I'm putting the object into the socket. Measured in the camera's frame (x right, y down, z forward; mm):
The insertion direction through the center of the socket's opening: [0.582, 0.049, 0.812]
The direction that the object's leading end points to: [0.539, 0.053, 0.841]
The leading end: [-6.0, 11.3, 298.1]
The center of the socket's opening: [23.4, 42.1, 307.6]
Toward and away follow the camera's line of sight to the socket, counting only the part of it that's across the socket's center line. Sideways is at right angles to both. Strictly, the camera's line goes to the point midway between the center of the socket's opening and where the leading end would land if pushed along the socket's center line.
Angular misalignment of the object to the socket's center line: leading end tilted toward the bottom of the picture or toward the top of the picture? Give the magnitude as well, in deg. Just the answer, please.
0°
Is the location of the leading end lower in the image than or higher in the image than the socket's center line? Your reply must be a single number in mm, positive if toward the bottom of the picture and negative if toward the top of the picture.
-31
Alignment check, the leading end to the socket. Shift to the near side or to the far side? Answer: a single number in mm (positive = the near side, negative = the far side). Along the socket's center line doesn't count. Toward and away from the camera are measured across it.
16
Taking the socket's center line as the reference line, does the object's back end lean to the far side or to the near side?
near side
